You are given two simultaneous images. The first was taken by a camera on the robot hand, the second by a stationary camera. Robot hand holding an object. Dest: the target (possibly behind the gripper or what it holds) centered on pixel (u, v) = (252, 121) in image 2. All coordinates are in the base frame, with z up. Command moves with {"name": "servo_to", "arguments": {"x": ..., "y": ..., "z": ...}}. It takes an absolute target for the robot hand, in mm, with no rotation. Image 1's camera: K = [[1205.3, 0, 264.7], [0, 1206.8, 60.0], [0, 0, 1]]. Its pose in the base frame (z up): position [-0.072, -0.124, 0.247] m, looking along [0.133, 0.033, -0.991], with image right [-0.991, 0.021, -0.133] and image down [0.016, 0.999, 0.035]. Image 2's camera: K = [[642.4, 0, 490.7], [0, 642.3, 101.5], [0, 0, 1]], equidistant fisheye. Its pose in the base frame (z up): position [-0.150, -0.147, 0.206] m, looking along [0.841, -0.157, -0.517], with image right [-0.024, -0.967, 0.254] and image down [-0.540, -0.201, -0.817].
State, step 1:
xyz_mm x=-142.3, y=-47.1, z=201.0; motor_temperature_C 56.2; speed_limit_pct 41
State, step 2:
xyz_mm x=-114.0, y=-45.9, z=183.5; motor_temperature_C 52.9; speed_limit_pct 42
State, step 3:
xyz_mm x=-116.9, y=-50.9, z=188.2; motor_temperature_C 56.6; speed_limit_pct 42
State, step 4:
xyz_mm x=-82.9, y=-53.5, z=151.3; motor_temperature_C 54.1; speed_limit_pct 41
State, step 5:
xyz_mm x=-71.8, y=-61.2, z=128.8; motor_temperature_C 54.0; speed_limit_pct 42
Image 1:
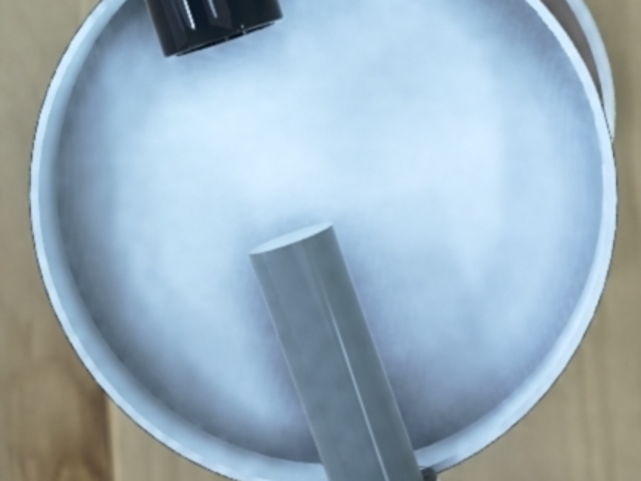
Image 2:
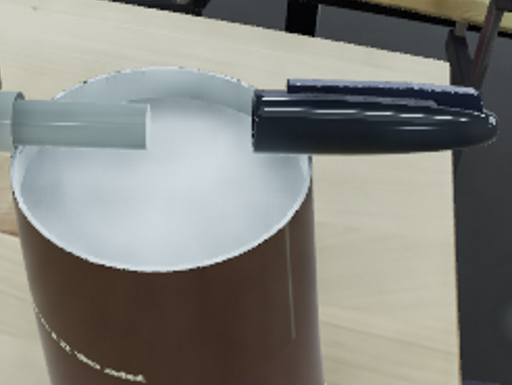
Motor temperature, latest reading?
54.0 C

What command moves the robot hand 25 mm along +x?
{"name": "servo_to", "arguments": {"x": -46.8, "y": -61.2, "z": 128.8}}

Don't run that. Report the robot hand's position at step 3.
x=-116.9, y=-50.9, z=188.2
